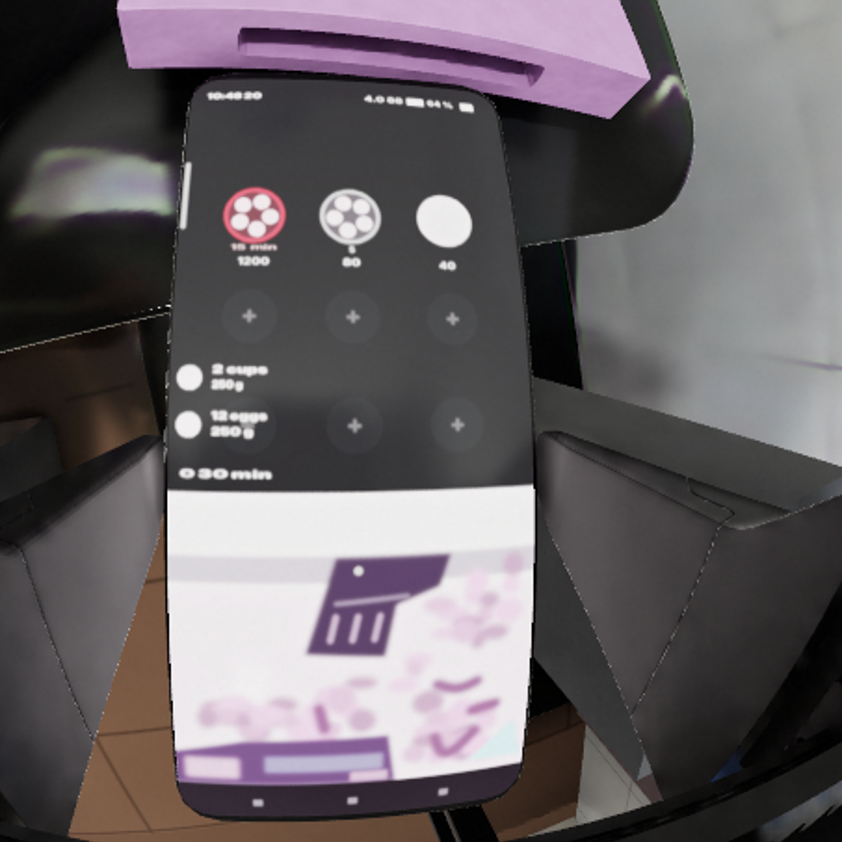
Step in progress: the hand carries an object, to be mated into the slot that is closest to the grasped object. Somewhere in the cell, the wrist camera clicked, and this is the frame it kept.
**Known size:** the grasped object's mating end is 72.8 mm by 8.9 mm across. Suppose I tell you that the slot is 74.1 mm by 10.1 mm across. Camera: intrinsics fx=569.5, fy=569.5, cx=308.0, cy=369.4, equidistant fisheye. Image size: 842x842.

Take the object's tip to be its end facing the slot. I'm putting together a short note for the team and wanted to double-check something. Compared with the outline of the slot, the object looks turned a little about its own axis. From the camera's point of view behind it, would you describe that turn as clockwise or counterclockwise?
Counterclockwise
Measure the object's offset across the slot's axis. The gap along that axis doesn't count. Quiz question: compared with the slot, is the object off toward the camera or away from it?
Away from it
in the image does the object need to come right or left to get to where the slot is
right
